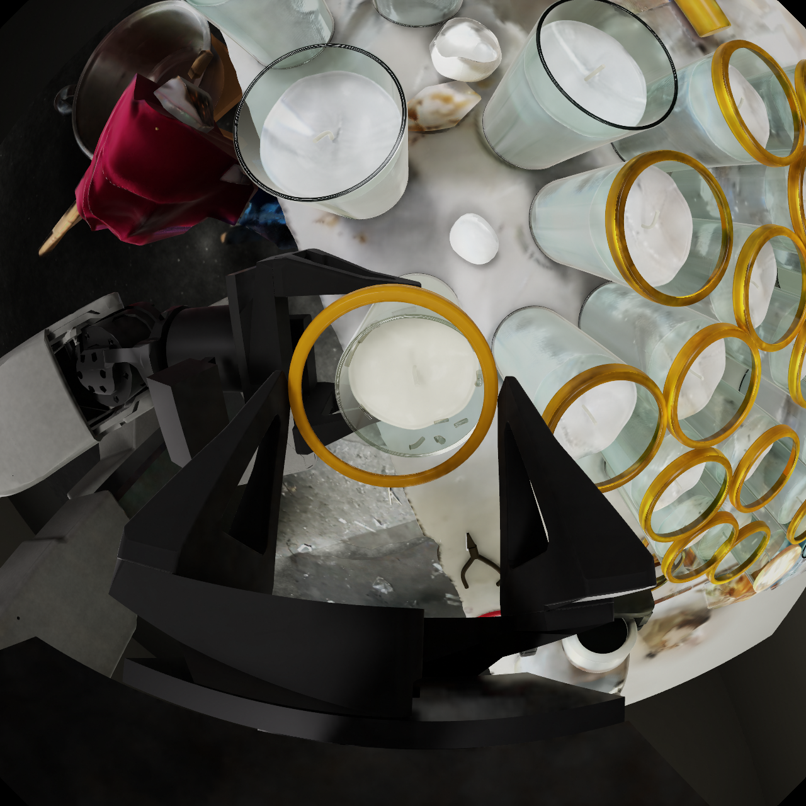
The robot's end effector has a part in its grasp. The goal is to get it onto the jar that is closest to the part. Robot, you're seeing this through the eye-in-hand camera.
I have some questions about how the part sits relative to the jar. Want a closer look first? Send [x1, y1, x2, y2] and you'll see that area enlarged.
[230, 210, 590, 570]
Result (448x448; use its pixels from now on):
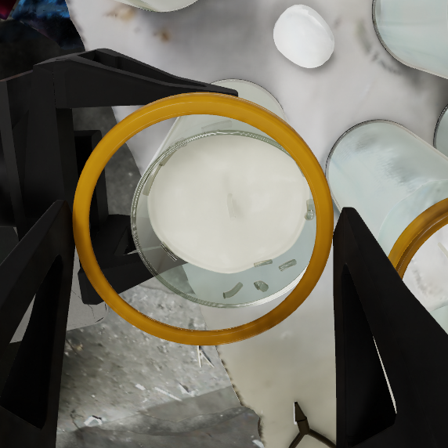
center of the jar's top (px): (228, 227)
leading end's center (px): (202, 222)
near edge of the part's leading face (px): (215, 92)
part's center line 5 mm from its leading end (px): (201, 227)
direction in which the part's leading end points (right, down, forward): [0.02, -0.33, 0.94]
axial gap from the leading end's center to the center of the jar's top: 23.9 mm
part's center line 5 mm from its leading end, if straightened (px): (201, 229)

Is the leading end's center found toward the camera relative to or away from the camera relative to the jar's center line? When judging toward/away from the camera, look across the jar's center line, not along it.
toward

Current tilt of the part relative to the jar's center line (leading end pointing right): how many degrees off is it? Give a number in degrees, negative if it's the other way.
-0.7

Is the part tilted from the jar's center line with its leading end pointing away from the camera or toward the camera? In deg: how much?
away, 7.2°
